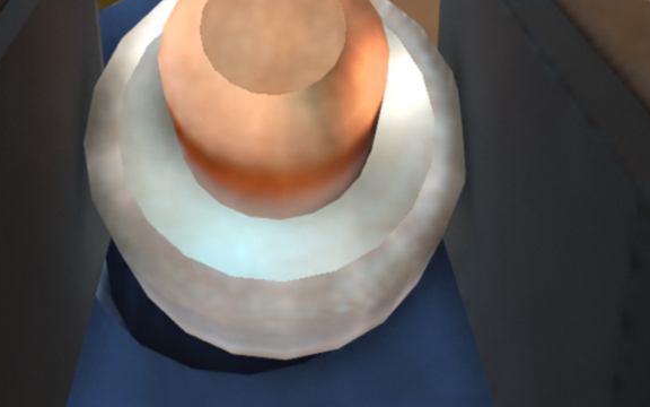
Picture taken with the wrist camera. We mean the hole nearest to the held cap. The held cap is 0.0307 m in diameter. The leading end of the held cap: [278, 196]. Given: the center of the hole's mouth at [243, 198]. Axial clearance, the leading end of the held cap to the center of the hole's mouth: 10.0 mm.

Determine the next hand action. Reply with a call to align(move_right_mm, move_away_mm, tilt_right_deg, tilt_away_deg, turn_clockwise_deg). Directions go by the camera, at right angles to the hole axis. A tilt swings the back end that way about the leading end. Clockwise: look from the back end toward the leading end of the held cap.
align(-3.6, 3.0, 0, -1, 0)
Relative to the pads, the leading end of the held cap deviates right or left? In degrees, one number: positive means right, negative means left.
0
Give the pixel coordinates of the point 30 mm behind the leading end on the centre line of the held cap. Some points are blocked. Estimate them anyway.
[274, 67]
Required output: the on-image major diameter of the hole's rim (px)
344 px
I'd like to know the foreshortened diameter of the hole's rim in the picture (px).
328 px
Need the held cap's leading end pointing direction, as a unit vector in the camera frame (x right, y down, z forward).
[-0.01, 0.35, 0.94]
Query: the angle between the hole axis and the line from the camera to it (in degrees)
16°
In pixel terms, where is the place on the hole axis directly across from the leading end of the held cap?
[238, 170]
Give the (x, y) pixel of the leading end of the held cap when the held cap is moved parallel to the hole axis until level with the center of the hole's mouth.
[279, 222]
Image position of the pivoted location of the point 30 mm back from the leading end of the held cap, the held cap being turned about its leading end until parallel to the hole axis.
[274, 75]
